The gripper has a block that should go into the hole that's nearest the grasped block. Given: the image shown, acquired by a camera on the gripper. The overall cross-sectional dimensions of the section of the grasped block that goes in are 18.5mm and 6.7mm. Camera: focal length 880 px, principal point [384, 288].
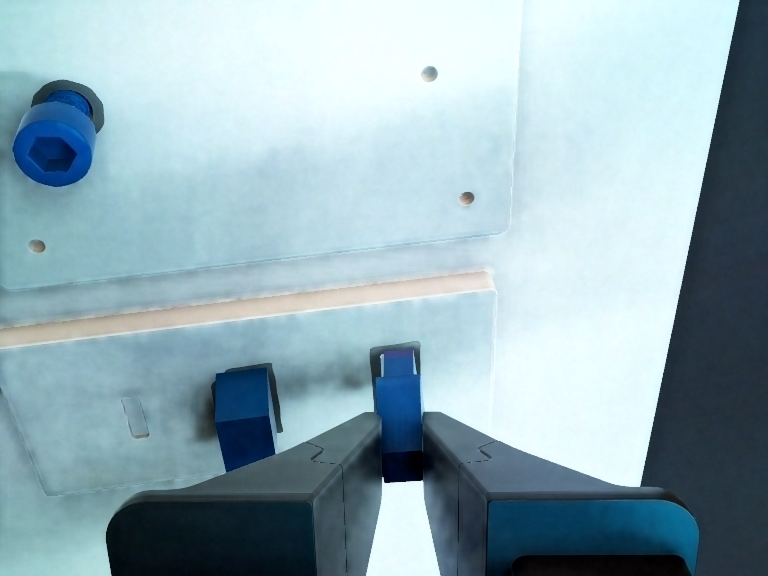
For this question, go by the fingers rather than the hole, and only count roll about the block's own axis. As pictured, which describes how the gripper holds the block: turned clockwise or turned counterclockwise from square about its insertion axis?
It's held turned counterclockwise from square.

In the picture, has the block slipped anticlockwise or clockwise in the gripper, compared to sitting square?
anticlockwise

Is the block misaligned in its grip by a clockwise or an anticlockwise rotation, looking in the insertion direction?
Anticlockwise

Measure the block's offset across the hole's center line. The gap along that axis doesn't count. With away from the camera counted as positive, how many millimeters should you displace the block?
10.0 mm

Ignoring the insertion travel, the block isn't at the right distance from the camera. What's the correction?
Move it farther from the camera.

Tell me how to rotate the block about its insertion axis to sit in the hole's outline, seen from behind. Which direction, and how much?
Clockwise, 5 degrees

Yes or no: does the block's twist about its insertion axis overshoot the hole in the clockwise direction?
No

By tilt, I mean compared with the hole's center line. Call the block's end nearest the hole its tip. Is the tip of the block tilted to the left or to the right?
The tip is tilted to the right.
